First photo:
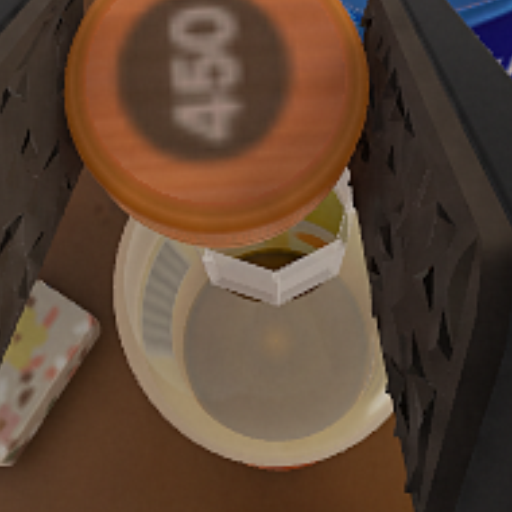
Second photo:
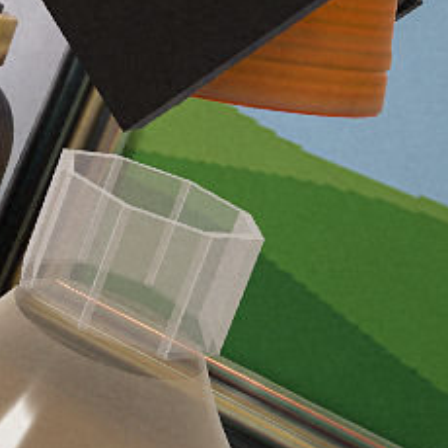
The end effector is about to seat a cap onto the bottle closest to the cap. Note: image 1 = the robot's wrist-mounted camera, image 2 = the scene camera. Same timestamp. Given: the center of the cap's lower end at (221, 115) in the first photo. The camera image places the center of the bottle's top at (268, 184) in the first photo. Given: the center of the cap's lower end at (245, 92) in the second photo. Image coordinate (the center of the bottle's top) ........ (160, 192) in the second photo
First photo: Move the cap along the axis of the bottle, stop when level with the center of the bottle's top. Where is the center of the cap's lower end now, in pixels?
(228, 158)
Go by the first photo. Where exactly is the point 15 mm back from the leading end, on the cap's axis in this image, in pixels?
(217, 82)
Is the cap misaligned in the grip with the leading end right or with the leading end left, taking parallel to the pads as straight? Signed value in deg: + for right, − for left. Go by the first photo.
1
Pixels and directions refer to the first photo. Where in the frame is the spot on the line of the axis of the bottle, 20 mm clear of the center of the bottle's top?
(265, 124)
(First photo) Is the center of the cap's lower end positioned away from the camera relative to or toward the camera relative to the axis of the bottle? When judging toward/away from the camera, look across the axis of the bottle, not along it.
Away
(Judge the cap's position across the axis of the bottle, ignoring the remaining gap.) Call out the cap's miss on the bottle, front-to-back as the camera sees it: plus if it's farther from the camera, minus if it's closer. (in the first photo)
+4.5 mm
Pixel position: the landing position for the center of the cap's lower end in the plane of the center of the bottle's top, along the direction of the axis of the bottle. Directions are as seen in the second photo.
(203, 201)
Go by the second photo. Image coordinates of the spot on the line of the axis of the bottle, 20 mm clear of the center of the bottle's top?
(219, 36)
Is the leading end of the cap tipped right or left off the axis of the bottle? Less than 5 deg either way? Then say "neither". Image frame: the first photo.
neither
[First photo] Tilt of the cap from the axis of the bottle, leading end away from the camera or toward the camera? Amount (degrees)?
Away, 12 deg
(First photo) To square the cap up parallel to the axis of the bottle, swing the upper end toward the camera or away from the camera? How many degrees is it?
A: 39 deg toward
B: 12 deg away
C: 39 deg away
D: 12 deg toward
B
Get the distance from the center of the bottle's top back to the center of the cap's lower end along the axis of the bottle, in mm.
14.4 mm
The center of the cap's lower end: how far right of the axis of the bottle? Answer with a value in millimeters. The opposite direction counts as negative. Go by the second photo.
5.3
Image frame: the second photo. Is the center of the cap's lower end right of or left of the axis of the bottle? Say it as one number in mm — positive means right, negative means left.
5.3
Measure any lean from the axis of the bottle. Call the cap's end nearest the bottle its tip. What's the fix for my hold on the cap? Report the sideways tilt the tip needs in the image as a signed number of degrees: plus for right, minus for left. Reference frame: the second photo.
-12°
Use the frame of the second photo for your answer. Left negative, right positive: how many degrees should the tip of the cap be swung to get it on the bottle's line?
-12°
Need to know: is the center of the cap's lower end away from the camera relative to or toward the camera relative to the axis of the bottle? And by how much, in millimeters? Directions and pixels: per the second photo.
Away, 4.2 mm
